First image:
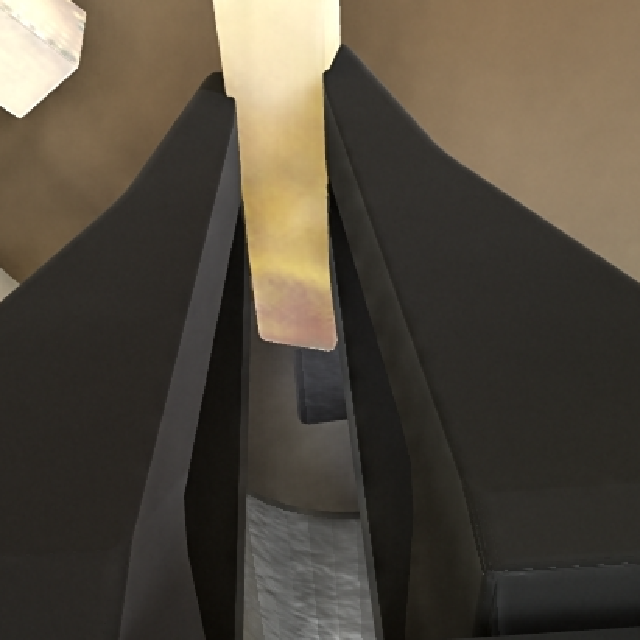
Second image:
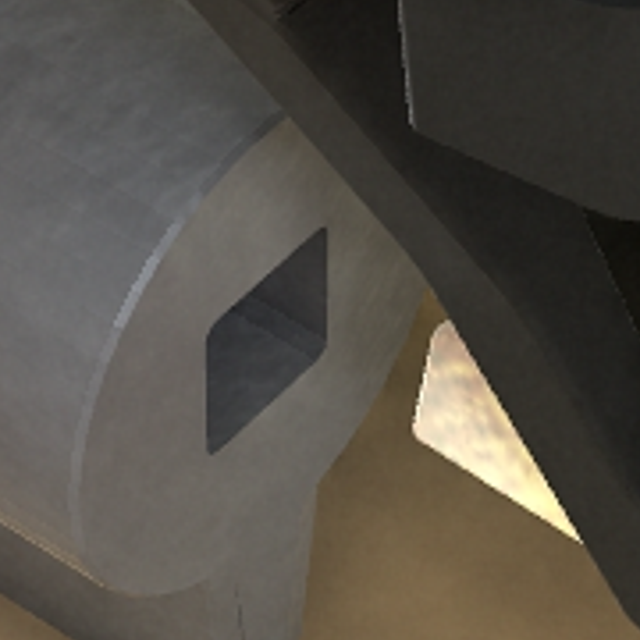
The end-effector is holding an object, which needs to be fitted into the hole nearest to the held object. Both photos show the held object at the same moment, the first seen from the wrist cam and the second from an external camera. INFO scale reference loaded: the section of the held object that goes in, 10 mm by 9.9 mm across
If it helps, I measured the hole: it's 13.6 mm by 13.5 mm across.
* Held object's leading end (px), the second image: (454, 356)
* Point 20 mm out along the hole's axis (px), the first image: (341, 257)
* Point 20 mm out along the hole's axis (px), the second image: (492, 474)
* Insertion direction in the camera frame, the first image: [0.05, 0.82, 0.56]
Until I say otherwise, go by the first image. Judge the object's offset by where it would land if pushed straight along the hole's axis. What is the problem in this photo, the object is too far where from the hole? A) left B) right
A
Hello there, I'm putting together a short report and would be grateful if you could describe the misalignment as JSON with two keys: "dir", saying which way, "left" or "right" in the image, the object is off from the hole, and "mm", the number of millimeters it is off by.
{"dir": "left", "mm": 4.8}
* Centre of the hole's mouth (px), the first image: (348, 379)
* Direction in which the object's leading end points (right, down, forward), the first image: [0.04, 0.84, 0.55]
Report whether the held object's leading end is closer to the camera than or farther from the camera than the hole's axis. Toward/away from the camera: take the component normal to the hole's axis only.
Closer
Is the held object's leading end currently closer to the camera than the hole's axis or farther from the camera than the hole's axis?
Closer
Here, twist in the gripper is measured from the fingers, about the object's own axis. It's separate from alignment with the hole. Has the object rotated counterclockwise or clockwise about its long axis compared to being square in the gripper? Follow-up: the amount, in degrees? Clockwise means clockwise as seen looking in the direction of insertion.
Clockwise, 11.5°
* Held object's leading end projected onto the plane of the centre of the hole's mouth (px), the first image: (311, 400)
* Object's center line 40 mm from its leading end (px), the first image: (282, 16)
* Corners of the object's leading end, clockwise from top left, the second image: (429, 323), (504, 276), (479, 388), (405, 436)
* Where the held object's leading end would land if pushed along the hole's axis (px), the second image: (311, 273)
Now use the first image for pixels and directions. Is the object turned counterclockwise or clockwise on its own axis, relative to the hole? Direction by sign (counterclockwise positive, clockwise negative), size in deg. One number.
-13.1
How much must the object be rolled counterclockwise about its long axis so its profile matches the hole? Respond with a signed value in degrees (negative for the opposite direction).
13.1
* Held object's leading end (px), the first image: (305, 324)
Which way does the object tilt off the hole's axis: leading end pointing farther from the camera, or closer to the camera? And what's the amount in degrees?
Closer, 1.1°
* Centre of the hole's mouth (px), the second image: (267, 341)
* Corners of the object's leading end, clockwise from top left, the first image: (276, 294), (346, 298), (335, 355), (261, 350)
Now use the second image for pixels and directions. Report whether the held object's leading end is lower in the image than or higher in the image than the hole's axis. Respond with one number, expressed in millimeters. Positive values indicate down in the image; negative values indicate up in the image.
-5.7
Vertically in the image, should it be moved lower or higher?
Lower
